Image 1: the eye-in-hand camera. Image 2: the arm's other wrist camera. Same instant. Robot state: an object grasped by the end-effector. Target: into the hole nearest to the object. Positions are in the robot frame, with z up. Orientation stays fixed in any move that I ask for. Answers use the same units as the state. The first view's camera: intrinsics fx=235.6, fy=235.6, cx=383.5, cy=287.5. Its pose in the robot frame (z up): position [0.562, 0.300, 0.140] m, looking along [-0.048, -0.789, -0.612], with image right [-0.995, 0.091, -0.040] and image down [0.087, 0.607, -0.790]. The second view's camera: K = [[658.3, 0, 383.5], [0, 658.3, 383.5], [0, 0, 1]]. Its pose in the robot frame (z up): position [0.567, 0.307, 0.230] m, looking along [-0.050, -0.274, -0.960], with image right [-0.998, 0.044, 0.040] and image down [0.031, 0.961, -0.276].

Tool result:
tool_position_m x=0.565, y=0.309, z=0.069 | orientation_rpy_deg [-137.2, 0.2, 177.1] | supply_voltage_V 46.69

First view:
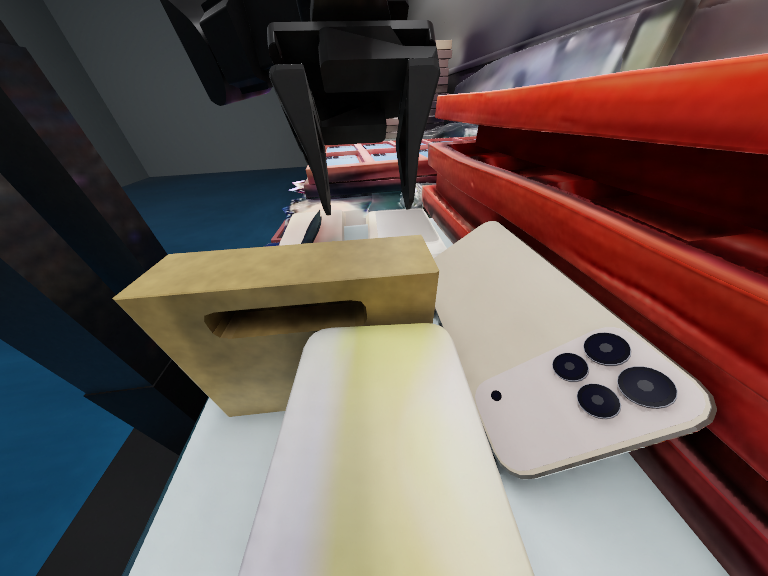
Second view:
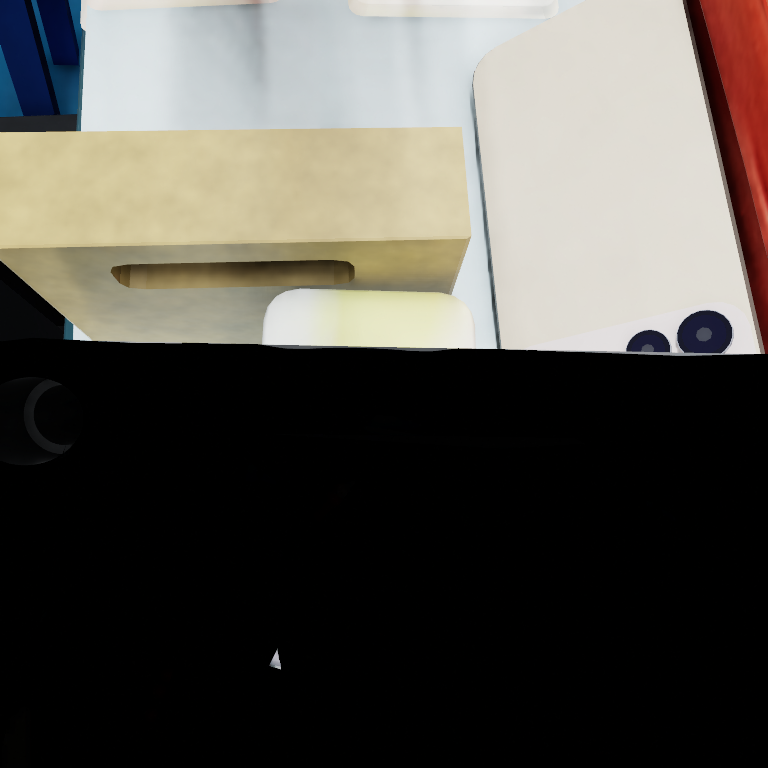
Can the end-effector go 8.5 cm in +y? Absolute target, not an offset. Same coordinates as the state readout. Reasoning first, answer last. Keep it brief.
Now at x=0.565, y=0.309, z=0.069
Move by x=0.000, y=0.085, z=0.000
x: 0.565 + 0.000 = 0.565
y: 0.309 + 0.085 = 0.394
z: 0.069 + 0.000 = 0.069
Answer: x=0.565, y=0.394, z=0.069
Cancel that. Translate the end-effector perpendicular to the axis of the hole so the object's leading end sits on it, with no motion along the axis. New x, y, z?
x=0.599, y=0.309, z=0.076
